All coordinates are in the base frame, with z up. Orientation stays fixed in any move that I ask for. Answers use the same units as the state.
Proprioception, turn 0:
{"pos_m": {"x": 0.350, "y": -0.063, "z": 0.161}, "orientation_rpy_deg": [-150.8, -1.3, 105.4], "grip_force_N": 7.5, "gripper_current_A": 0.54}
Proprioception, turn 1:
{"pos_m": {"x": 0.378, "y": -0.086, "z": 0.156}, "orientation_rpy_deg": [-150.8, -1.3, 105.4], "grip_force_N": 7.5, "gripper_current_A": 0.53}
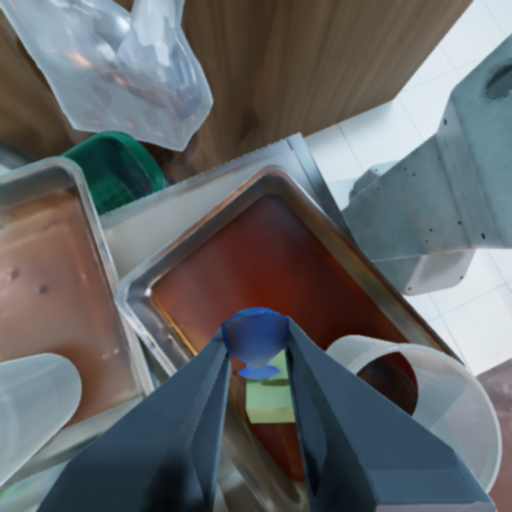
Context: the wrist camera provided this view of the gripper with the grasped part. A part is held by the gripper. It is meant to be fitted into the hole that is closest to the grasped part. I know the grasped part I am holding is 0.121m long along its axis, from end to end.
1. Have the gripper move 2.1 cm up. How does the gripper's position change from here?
{"x": 0.000, "y": 0.000, "z": 0.021}
